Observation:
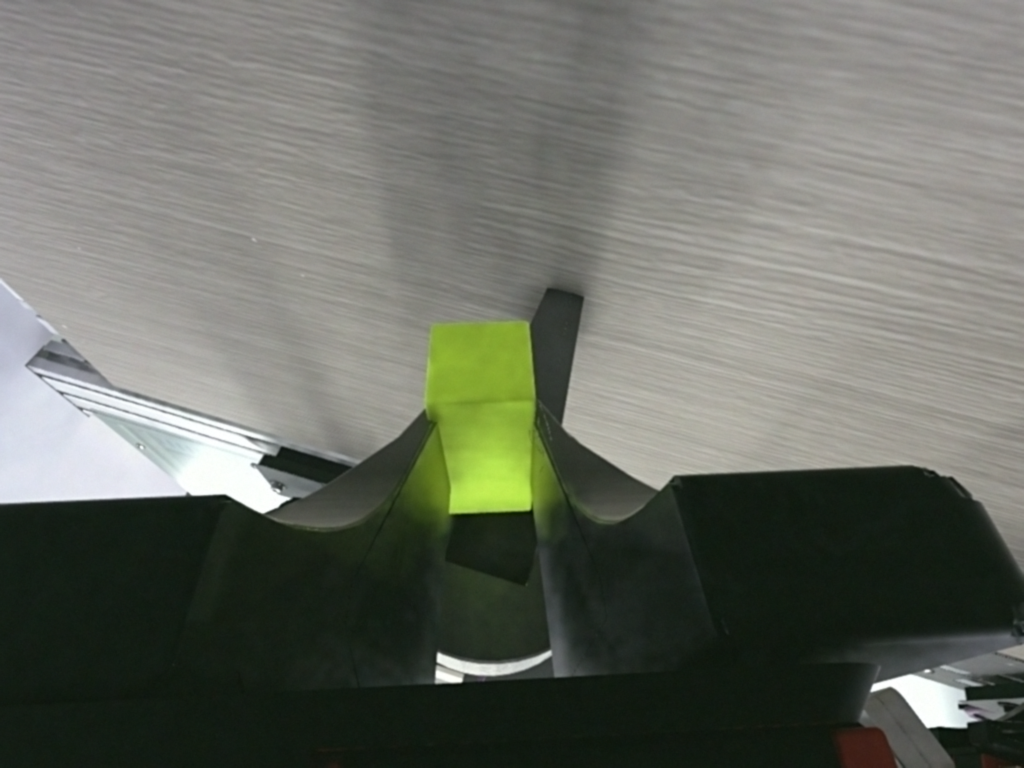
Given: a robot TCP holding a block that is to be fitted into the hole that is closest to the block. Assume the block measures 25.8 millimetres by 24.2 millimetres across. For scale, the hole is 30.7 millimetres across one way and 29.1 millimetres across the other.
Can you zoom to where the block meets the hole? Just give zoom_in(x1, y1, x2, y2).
zoom_in(260, 230, 640, 610)
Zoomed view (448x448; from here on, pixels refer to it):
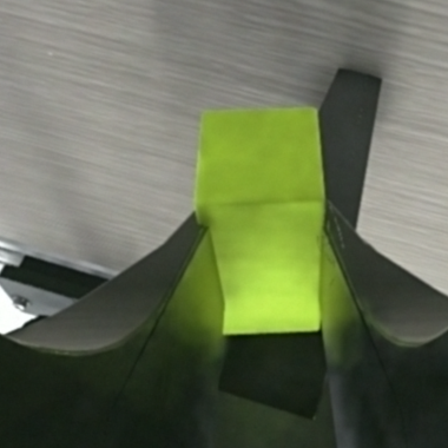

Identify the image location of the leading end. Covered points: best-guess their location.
(269, 288)

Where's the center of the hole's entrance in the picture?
(275, 341)

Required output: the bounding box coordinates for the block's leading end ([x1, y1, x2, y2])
[220, 245, 320, 336]

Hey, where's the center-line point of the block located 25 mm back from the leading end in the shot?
(265, 229)

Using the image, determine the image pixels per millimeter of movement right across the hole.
4.0

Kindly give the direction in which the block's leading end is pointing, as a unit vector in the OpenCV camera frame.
[0.01, 0.66, 0.75]

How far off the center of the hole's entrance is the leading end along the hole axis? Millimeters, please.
2.7 mm

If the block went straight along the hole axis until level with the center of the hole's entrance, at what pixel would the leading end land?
(269, 292)

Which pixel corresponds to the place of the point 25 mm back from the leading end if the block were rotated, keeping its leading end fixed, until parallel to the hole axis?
(272, 244)

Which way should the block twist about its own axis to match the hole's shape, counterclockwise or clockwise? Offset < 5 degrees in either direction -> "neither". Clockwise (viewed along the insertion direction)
Clockwise

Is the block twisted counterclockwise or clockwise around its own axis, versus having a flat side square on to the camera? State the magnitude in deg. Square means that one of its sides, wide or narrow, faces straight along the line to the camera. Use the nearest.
3 degrees clockwise

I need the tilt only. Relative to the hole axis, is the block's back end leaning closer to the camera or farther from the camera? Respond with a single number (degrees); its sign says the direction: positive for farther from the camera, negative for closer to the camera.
9

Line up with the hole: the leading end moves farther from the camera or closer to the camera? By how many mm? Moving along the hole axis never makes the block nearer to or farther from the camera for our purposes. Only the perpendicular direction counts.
12.9 mm closer

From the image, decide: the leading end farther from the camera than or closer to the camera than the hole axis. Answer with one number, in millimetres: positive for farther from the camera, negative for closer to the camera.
12.9

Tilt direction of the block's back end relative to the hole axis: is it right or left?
Left

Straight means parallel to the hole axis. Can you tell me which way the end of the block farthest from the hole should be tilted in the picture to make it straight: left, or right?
Right

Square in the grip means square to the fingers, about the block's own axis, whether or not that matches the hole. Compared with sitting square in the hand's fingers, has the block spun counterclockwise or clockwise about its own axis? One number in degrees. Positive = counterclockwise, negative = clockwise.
0

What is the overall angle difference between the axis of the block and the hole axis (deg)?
10
